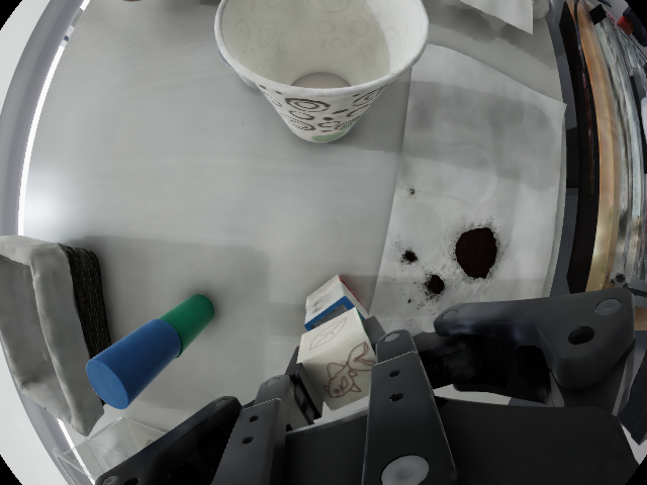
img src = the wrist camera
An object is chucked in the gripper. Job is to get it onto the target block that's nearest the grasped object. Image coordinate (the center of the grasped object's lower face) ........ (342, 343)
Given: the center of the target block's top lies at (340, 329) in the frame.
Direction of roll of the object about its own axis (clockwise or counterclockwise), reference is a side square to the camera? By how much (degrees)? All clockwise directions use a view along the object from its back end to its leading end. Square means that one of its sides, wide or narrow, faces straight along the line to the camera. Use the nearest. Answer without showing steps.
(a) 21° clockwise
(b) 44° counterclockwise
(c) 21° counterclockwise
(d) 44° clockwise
c

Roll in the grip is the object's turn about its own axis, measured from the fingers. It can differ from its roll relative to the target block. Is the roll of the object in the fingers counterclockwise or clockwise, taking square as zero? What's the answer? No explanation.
Counterclockwise

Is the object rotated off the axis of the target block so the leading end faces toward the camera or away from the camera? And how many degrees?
Away, 1°

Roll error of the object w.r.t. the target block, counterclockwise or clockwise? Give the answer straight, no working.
Clockwise

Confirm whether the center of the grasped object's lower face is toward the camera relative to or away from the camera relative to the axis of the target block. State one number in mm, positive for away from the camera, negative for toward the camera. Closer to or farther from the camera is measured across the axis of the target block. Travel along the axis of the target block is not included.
0.2
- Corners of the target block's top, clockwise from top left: (302, 325), (345, 294), (375, 331), (334, 360)
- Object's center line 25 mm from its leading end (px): (346, 369)
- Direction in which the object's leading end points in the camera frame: [0.00, -0.08, 1.00]
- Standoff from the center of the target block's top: 17.9 mm
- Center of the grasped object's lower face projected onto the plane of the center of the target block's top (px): (340, 329)
